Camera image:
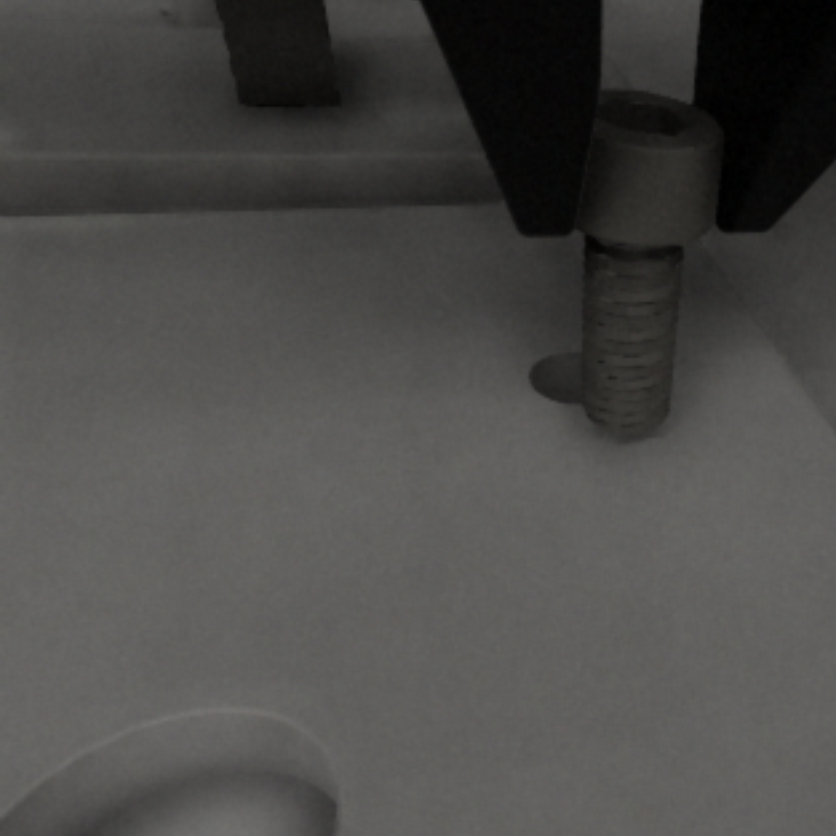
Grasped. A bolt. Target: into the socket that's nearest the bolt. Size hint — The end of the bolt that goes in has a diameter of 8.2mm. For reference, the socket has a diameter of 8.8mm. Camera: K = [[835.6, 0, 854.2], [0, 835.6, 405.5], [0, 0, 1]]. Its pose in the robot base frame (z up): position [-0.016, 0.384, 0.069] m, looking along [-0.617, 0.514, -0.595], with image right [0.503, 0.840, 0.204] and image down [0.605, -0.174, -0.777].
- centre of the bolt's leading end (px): (625, 407)
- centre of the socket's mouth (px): (576, 375)
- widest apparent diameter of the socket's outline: 91 px
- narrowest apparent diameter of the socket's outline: 52 px
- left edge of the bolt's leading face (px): (580, 405)
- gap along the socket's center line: 2.3 mm
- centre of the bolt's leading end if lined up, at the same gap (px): (576, 358)
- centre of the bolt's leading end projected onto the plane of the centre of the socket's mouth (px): (624, 425)

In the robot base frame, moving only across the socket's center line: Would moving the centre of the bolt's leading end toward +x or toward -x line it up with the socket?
-x

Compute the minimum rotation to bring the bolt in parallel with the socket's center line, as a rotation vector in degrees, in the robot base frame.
[1, 2, 0]

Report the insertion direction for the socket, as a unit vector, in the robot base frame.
[0.00, 0.00, -1.00]

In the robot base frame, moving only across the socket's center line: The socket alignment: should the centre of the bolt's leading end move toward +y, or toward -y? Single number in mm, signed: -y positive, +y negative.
2.0

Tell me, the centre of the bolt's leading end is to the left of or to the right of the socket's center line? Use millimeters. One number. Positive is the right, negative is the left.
4.8

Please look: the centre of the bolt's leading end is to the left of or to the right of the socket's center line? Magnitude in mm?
right, 4.8 mm

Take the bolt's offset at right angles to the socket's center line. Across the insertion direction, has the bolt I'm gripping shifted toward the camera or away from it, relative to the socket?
It has shifted toward the camera.

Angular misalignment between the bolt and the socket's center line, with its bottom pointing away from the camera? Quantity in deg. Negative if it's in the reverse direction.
-2

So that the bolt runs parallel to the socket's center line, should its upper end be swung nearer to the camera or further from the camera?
nearer

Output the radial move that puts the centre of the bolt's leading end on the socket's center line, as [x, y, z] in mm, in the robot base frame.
[-8.8, -2.0, 0.0]
